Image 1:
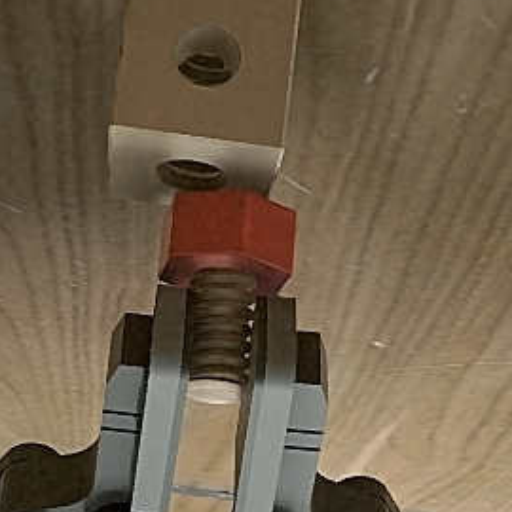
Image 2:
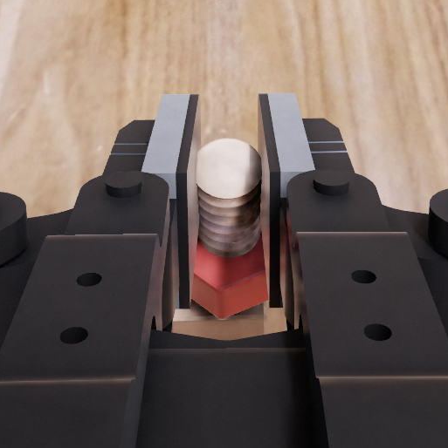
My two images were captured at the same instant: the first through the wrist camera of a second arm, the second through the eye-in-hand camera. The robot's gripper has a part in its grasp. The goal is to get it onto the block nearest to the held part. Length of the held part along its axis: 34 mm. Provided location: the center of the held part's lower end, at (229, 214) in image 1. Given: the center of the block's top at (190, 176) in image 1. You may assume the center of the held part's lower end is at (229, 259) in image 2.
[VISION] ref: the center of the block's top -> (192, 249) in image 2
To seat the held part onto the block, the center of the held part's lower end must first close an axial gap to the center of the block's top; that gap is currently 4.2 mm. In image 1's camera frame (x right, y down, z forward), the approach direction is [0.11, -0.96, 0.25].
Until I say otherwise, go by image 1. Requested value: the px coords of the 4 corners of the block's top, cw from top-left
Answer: (107, 127), (285, 151), (265, 219), (105, 198)

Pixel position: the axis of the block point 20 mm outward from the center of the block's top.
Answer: (177, 282)

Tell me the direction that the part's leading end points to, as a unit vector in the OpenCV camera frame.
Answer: [0.09, -0.97, 0.24]

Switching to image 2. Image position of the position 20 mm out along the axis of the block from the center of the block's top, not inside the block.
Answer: (185, 197)

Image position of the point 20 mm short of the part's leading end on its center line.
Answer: (228, 206)

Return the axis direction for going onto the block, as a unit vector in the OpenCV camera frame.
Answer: [0.03, 0.70, 0.71]

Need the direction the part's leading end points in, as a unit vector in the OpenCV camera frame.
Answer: [0.00, 0.69, 0.72]

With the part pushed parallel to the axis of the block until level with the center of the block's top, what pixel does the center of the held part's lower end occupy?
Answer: (229, 269)

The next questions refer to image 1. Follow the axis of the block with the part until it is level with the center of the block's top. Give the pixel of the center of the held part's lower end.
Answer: (231, 192)

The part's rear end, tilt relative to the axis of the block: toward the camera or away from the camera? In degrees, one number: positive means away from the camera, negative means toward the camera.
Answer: +0.7

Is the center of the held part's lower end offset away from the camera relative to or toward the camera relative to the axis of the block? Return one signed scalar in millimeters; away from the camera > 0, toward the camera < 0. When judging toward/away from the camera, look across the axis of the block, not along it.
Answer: +4.9

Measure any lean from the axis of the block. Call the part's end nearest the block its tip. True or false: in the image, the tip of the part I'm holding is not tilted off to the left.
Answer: False

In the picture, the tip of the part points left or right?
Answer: left

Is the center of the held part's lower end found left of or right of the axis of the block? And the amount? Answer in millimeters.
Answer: 7.6 mm right

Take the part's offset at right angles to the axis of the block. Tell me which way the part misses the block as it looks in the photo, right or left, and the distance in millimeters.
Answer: Right, 7.6 millimeters

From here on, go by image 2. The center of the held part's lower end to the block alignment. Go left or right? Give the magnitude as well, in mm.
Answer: 7.2 mm left

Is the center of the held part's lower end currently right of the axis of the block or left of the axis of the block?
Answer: Right

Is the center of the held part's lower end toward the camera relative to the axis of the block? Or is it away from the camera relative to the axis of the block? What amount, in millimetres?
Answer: 5.4 mm toward
